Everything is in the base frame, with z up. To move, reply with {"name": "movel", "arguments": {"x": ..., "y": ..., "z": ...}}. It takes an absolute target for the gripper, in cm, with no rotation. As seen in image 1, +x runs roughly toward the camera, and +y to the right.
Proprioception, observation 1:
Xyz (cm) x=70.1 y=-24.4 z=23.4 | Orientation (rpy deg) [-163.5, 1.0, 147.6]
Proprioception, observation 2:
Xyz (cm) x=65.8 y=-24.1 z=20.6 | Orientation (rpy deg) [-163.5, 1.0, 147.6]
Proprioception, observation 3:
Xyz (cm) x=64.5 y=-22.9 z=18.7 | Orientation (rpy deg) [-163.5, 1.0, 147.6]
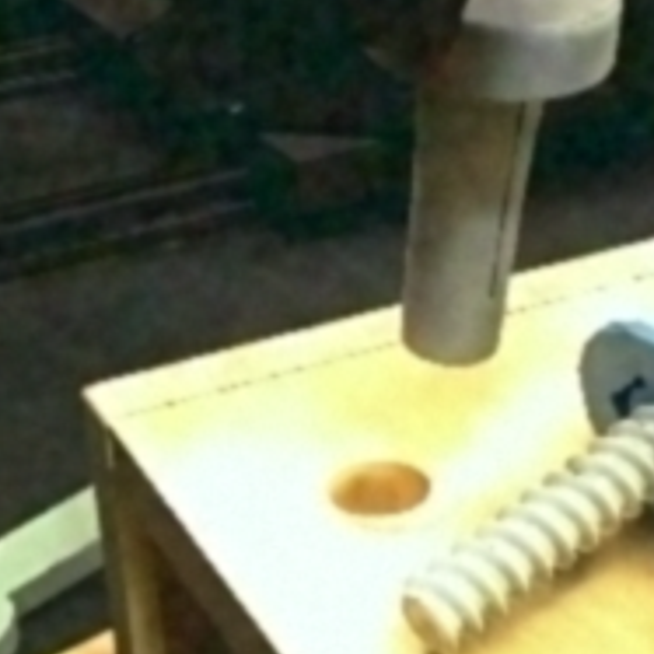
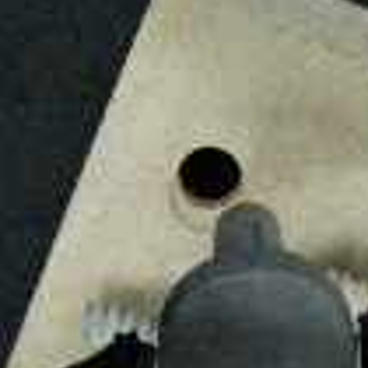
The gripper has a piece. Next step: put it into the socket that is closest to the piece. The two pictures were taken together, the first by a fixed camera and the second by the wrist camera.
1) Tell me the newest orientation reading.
[-163.5, 1.0, 147.6]
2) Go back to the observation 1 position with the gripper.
{"name": "movel", "arguments": {"x": 70.1, "y": -24.4, "z": 23.4}}
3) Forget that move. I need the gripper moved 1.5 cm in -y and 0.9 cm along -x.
{"name": "movel", "arguments": {"x": 63.6, "y": -24.4, "z": 18.7}}
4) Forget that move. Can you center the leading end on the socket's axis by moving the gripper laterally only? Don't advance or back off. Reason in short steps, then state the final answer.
Now at x=64.5 y=-22.9 z=18.7
Move by x=0.3 y=-1.1 z=0.0
x: 64.5 + 0.3 = 64.8
y: -22.9 - 1.1 = -24.0
z: 18.7 + 0.0 = 18.7
Answer: {"name": "movel", "arguments": {"x": 64.8, "y": -24.0, "z": 18.7}}
